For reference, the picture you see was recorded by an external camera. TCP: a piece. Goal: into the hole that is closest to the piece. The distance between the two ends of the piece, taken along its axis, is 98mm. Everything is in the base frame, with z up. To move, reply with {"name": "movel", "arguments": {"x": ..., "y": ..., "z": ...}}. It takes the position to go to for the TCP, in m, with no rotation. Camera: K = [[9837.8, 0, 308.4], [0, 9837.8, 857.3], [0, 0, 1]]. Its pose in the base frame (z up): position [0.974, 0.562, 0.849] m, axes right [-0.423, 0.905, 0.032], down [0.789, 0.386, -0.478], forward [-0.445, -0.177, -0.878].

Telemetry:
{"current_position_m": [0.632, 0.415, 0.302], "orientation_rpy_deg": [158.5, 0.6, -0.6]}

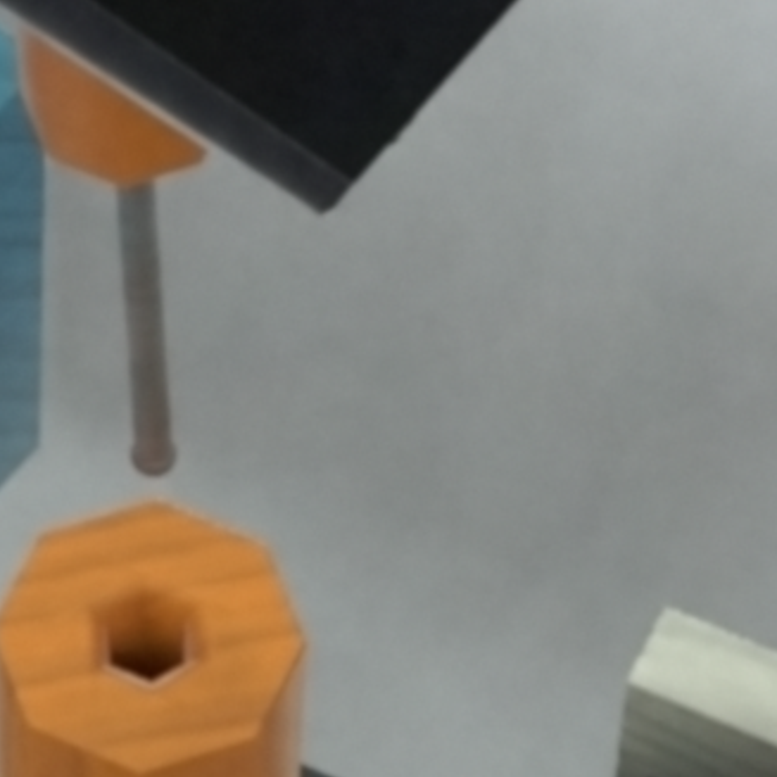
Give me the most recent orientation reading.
[158.5, 0.6, -0.6]

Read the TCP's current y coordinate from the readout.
0.415 m

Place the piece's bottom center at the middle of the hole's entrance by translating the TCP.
{"name": "movel", "arguments": {"x": 0.641, "y": 0.419, "z": 0.294}}
